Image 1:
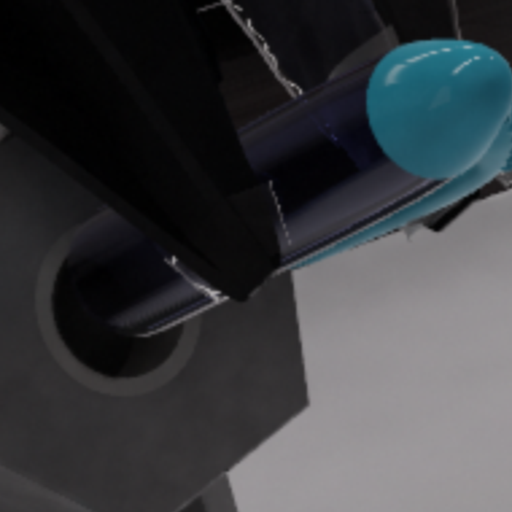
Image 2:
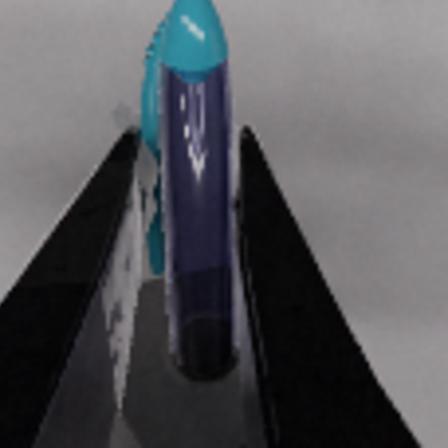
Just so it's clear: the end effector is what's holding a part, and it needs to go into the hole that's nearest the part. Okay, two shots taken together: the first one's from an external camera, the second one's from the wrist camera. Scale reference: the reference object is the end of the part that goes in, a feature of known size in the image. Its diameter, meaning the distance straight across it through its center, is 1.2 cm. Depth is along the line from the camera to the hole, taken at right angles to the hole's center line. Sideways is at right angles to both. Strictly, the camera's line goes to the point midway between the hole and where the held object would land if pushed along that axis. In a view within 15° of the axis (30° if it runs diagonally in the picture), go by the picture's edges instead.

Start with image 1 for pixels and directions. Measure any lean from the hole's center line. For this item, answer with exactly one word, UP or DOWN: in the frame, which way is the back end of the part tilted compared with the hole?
UP

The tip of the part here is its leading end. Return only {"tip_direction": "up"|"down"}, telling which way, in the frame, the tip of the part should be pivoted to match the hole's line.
{"tip_direction": "up"}

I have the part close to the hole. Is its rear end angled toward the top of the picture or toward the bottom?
Top

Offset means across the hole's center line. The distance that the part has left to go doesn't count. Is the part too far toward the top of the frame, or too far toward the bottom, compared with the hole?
Too far toward the top

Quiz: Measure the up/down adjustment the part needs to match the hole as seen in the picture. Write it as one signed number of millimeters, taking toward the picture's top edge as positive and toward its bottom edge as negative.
-2.6 mm

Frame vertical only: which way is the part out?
Toward the top
